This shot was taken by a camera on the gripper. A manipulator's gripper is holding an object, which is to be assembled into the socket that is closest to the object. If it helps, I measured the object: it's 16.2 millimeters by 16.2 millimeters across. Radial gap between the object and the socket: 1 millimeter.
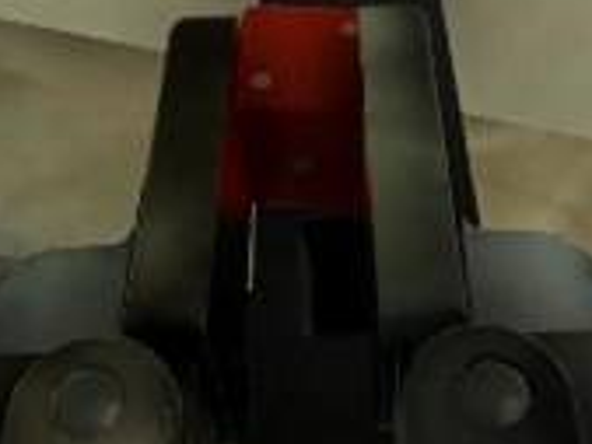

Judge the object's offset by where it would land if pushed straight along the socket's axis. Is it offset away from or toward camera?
Away

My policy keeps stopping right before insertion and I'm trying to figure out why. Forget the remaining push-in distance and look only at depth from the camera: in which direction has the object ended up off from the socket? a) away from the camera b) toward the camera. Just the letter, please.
a

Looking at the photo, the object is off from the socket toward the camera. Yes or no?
No

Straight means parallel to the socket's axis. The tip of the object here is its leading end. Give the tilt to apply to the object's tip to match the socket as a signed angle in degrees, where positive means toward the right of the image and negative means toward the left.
+9°

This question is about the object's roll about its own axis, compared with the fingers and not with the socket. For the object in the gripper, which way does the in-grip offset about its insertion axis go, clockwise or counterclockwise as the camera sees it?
clockwise

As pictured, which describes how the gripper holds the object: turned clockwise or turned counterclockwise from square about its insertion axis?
It's held turned clockwise from square.

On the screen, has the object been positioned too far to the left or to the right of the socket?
It has been positioned too far to the left.

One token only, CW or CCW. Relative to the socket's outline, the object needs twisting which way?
CCW
